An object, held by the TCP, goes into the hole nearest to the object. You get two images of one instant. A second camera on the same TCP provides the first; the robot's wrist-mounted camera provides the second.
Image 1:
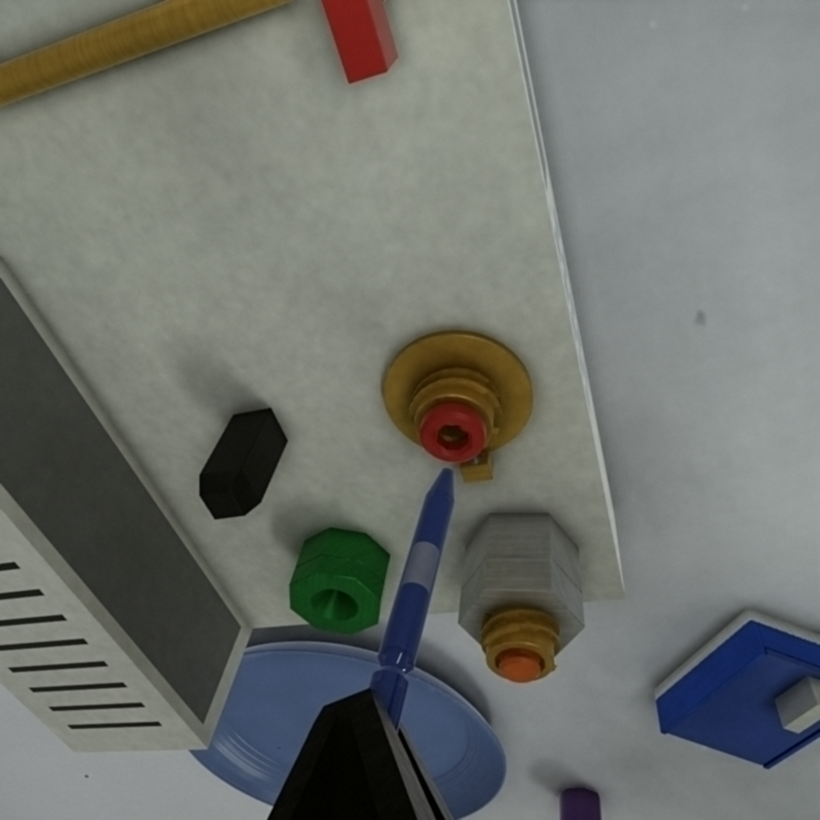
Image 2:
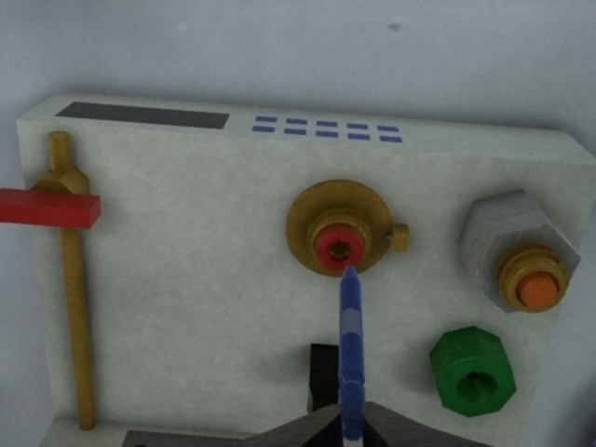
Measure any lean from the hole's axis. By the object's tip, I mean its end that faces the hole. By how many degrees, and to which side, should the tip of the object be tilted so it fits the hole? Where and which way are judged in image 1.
5° to the left
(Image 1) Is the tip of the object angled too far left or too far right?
Too far right
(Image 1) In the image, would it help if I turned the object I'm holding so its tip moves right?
No
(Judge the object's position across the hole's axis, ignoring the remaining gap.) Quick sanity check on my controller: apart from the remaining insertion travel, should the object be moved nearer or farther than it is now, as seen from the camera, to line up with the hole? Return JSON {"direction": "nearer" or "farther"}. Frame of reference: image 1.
{"direction": "nearer"}
